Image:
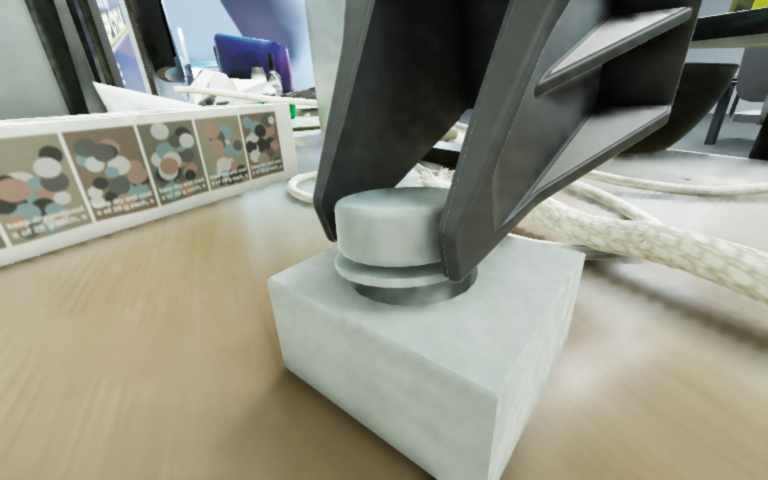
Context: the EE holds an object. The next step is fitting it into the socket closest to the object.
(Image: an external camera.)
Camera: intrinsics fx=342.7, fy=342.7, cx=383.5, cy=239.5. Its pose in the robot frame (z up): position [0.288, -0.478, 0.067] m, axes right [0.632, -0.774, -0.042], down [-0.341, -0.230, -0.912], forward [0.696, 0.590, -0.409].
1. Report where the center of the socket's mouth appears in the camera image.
[411, 267]
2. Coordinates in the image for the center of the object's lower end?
[404, 259]
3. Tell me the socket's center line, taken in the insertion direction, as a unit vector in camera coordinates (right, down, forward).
[0.04, 0.91, 0.41]
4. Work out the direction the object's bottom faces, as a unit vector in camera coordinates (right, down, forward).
[0.05, 0.96, 0.29]
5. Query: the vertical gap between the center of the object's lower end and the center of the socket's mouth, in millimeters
5 mm
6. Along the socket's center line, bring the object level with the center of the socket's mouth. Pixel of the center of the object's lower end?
[404, 277]
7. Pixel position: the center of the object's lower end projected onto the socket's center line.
[411, 250]
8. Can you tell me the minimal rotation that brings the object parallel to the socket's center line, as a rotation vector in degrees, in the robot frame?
[5, -5, 0]
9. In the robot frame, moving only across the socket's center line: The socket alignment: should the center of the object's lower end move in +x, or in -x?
+x
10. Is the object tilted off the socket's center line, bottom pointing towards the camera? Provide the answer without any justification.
yes
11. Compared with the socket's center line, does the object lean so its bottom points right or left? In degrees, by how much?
right, 1°
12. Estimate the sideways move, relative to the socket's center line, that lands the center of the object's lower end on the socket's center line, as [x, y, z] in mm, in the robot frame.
[4.6, 1.2, 0.0]
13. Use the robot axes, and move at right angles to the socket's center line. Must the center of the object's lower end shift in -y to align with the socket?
no
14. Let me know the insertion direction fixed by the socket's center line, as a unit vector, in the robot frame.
[0.00, 0.00, -1.00]
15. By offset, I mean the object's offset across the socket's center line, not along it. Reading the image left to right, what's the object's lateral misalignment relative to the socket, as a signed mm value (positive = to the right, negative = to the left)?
-2 mm
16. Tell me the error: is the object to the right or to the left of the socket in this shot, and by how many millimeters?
To the left, 2 millimeters
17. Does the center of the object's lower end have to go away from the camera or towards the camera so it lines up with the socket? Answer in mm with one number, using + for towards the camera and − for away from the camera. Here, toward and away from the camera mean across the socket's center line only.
-4
